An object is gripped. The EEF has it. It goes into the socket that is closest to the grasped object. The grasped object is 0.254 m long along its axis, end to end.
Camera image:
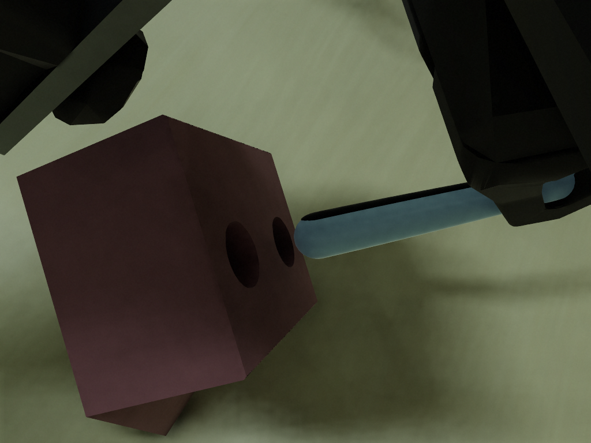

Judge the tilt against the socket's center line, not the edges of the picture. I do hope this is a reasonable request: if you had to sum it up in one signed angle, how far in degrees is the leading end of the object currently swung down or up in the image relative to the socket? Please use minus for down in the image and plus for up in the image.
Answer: +6°

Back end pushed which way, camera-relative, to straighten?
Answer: Toward the camera.

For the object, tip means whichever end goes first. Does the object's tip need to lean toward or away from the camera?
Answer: It needs to lean away from the camera.

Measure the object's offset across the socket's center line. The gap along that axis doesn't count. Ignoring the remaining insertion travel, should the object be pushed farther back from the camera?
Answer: Yes.

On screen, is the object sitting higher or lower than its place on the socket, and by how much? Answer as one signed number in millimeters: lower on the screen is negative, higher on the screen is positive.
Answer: -0.7 mm
